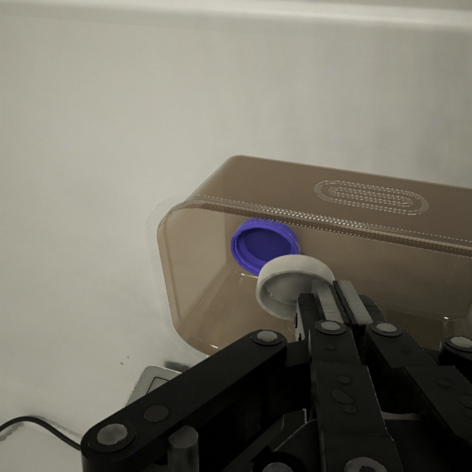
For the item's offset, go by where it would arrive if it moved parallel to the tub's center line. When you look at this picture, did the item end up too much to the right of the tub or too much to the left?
left

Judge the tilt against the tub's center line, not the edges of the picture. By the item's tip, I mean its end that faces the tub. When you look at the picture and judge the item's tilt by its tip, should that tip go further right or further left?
The tip should go further right.

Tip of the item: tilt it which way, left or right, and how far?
10° to the right

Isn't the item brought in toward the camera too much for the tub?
Yes

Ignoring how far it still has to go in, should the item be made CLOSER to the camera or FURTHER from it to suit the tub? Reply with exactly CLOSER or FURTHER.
FURTHER

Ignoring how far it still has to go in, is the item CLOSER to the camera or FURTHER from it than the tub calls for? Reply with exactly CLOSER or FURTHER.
CLOSER
